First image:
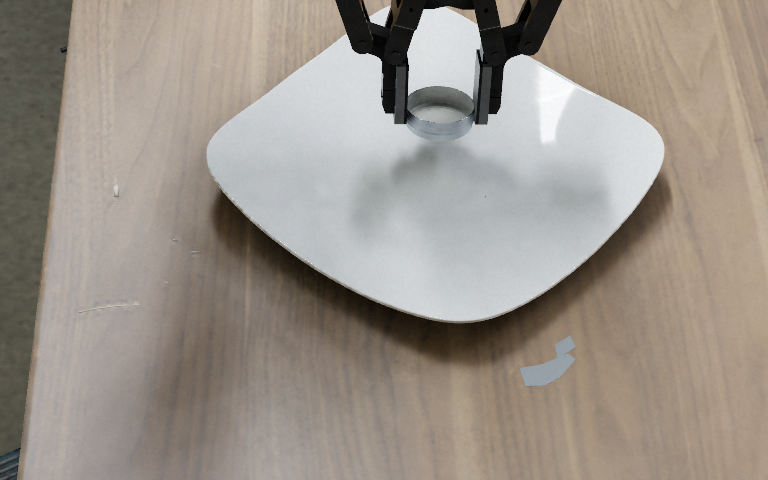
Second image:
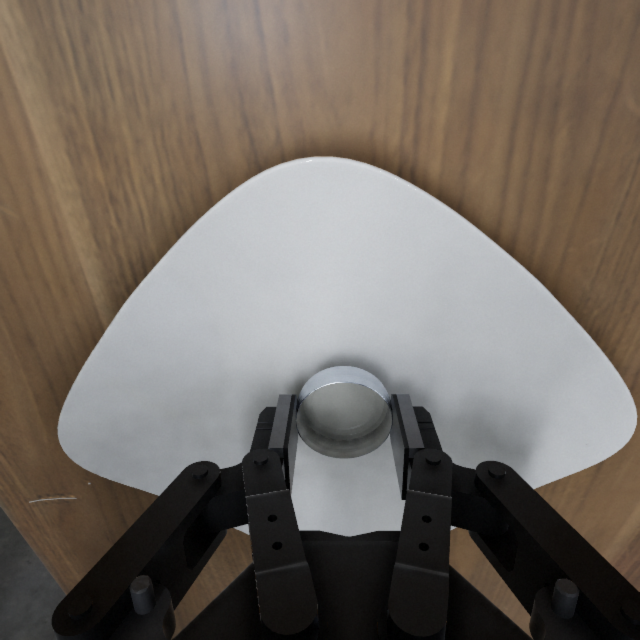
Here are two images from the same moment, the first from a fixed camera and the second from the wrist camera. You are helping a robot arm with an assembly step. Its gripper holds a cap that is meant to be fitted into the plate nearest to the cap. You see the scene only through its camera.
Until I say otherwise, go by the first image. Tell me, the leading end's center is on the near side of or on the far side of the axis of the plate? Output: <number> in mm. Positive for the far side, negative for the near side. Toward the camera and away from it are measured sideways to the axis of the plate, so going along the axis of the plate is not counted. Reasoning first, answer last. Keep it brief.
The first image: leading end at (438, 124), plate at (438, 159)
The second image: leading end at (343, 401), plate at (340, 421)
Let g be the gap along the axis, d the offset away from the first image's camera, and s the offset to the right in the first image
s ≈ -1.4 mm
In the first image it looks 19.7 mm out along the axis: 0.72 g + 0.69 d = 19.7
In the second image it looks -8.1 mm out along the axis: 0.76 g - 0.64 d + 0.08 s = -8.1
Solving: g = 7.2 mm, d = 21.0 mm
So: 21.0

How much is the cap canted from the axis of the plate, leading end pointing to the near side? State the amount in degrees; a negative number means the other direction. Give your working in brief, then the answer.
Leading end at (438, 124)
10 mm back along its center line: (439, 108)
If it were straight, that would be at (439, 110)
The difference has a component of 2.1 px to the far side
At about 1.22 px/mm, that's 2.1 / 1.22 = 1.7 mm
Its back end leans asin(1.7 / 10) = 10° that way, so its leading end points to the near side
So: 10
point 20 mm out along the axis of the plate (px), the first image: (440, 133)
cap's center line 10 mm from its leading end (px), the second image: (343, 417)
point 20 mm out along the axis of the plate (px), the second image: (341, 458)
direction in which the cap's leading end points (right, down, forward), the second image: [0.03, -0.47, 0.88]
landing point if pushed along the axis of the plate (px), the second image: (343, 389)
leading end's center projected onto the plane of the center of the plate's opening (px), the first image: (438, 133)

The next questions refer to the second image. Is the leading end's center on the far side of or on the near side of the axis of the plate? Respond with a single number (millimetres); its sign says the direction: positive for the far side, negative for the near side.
-20.9

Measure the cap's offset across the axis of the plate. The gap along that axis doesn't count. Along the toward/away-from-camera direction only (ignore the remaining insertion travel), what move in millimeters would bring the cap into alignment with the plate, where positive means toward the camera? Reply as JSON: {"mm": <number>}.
{"mm": -20.9}

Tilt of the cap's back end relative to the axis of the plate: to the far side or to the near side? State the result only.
near side

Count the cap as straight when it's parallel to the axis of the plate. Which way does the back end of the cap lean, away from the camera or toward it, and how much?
Toward the camera, 10 degrees.
